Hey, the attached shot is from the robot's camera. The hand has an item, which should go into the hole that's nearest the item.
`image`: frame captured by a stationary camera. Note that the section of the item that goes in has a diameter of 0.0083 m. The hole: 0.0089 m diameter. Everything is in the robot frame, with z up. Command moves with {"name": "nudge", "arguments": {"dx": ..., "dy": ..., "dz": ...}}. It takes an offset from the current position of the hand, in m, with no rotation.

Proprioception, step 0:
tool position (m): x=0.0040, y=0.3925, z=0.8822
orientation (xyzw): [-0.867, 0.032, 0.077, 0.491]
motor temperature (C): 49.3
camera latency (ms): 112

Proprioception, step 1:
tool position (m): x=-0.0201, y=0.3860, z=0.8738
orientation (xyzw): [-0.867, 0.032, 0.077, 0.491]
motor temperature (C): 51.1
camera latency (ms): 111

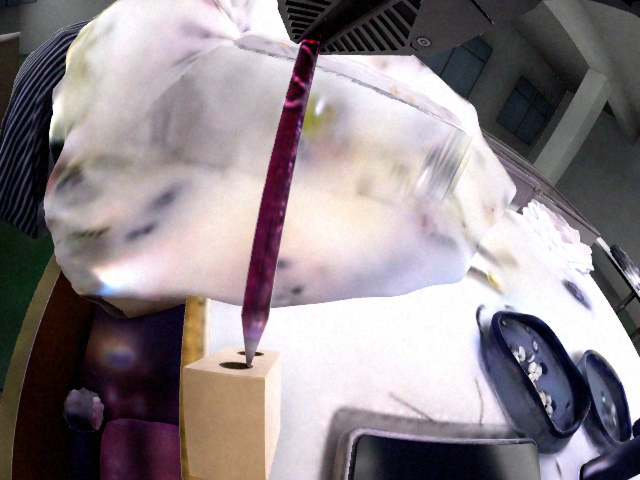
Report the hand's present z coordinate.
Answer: 0.8738

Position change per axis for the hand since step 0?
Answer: x=-0.0241, y=-0.0065, z=-0.0084

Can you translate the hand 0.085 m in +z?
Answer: {"name": "nudge", "arguments": {"dx": 0.0000, "dy": 0.0000, "dz": 0.0850}}
